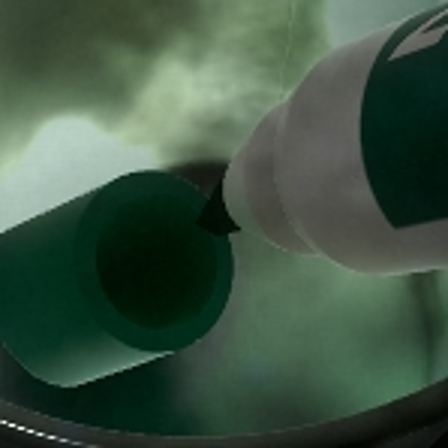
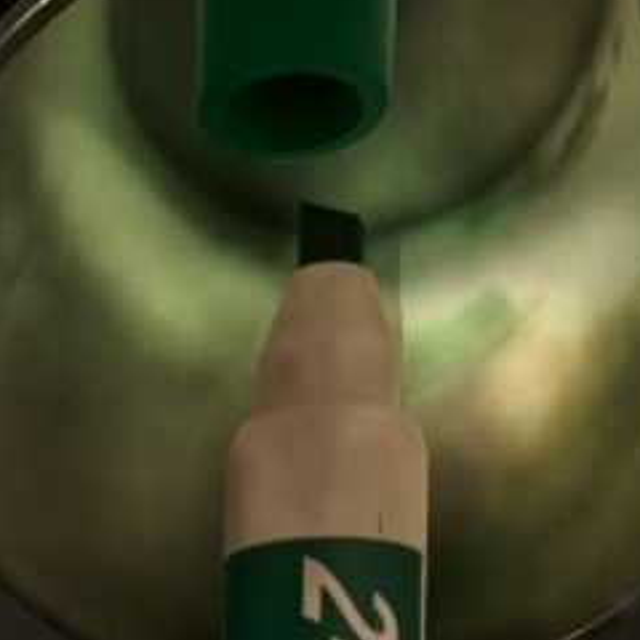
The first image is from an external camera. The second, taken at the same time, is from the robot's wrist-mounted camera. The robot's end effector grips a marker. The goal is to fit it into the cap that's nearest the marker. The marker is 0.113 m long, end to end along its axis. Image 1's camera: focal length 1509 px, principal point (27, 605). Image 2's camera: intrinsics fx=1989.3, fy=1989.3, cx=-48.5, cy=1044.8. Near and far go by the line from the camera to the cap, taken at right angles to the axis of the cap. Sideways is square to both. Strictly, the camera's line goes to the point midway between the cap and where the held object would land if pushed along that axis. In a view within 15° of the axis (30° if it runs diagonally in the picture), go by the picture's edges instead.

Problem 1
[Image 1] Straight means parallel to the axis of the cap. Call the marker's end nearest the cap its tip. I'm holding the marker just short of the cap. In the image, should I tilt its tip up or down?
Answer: Down
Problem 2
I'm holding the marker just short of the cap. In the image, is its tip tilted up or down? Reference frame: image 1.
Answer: Up
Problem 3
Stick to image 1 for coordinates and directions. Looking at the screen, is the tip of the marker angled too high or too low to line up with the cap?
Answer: Too high
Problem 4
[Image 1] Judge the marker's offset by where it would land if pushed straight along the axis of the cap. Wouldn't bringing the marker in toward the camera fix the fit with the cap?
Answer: Yes
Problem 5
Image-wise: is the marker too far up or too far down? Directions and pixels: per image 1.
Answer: Too far up
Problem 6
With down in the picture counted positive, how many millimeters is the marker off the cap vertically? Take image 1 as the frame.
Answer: -2 mm
